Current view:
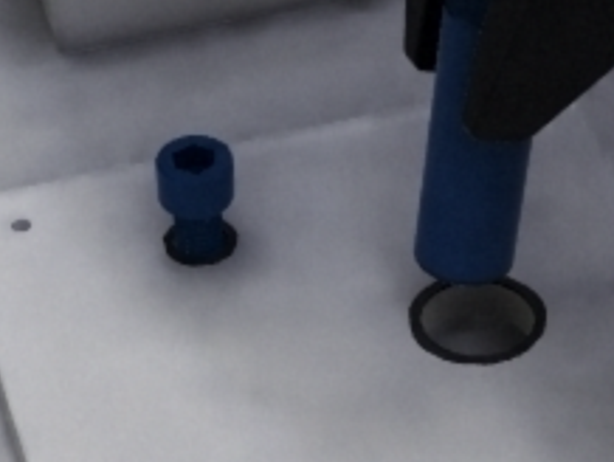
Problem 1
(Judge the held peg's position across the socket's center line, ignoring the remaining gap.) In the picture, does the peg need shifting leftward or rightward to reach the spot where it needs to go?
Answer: It needs shifting rightward.
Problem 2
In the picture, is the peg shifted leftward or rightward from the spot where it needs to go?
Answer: It's shifted leftward.
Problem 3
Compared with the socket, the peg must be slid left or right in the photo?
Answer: Right
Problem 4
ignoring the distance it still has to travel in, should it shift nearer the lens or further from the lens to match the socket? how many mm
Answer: nearer the lens, 3 mm
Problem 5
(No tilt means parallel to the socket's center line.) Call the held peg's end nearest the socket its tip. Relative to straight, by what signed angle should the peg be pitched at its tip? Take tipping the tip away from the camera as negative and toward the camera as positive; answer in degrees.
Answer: -3°
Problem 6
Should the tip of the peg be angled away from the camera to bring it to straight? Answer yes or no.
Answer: yes
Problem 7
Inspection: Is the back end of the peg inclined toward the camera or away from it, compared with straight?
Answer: The back end is inclined 3° away from the camera.
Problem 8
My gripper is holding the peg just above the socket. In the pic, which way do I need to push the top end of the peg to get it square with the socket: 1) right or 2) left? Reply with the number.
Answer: 2
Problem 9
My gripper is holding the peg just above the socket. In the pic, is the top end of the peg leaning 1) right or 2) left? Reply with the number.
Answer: 1
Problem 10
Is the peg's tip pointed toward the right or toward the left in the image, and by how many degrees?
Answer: Toward the left, 5°
